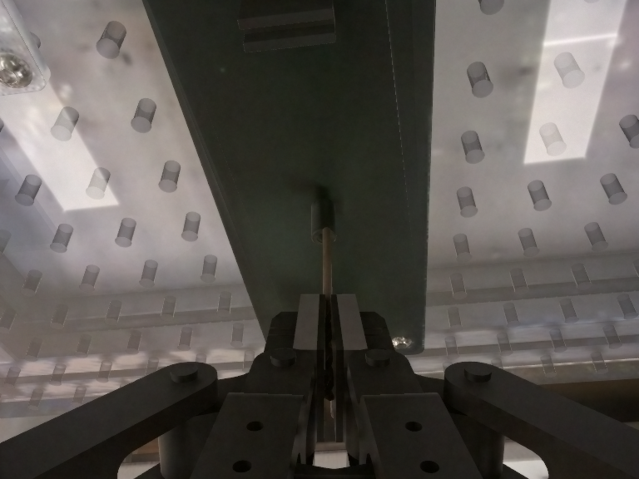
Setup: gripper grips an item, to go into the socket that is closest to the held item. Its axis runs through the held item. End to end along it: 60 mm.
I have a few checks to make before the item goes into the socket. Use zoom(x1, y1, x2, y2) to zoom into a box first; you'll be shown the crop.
zoom(250, 190, 380, 320)
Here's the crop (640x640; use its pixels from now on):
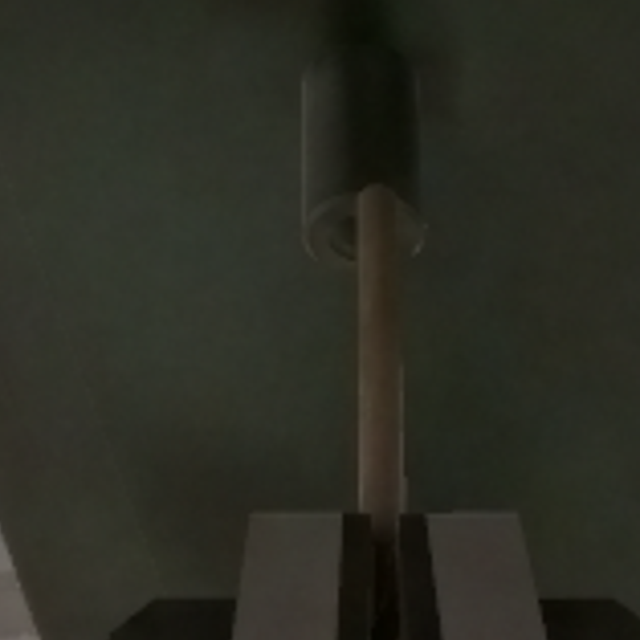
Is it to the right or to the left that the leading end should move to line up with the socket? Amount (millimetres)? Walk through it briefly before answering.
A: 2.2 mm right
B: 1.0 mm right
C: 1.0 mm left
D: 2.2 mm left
Leading end at (377,197), socket at (363,238)
Gap along the axis ≈ 1.5 mm
Pushed straight in, it lands at (377,179)
Its miss has a component of 14.9 px to the right
Scale that way ≈ 15.65 px/mm
Offset = 14.9 / 15.65 = 1.0 mm
Answer: C
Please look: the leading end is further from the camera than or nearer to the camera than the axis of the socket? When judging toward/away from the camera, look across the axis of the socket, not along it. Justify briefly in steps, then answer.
Leading end at (377,197), socket at (363,238)
Gap along the axis ≈ 1.5 mm
Pushed straight in, it lands at (377,179)
Its miss has a component of 58.5 px nearer to the camera
Scale that way ≈ 10.54 px/mm
Offset = 58.5 / 10.54 = 5.6 mm
Answer: nearer
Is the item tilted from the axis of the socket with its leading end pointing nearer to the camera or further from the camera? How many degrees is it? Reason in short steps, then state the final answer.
Leading end at (377,197)
30 mm back along its center line: (382,554)
If it were straight, that would be at (386,594)
The difference has a component of 37.0 px nearer to the camera
At about 10.42 px/mm, that's 37.0 / 10.42 = 3.6 mm
Its tail end leans asin(3.6 / 30) = 7° that way, so its leading end points further from the camera
Answer: 7 deg further
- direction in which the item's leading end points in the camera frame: [0.00, -0.66, 0.75]
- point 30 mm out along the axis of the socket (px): (370,627)
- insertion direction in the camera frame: [-0.01, -0.75, 0.66]
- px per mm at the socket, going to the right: 15.5
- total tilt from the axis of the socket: 7 deg
